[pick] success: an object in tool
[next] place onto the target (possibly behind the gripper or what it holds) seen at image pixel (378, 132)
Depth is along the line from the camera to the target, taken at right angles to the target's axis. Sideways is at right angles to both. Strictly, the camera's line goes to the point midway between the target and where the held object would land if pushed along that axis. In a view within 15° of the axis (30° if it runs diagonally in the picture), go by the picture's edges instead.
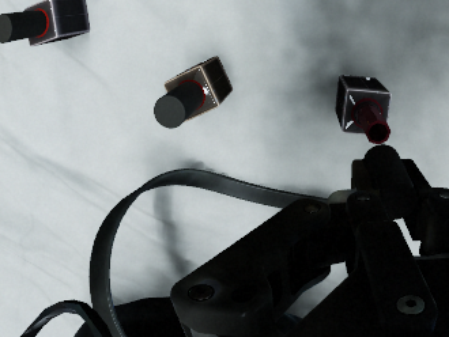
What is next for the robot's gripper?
Tilt the object's tail end 2° to the right and 3° toward the viewer, pivoting on its leading end. Shift the object 4.8 mm to the right and 6.9 mm toward the viewer. Then push it straight on.
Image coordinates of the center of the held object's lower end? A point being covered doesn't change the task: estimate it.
(381, 160)
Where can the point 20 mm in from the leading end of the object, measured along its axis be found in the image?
(389, 182)
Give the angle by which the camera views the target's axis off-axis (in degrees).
22
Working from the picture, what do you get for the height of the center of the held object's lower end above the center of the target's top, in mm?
15.3
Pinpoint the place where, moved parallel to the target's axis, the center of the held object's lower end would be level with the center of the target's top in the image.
(375, 148)
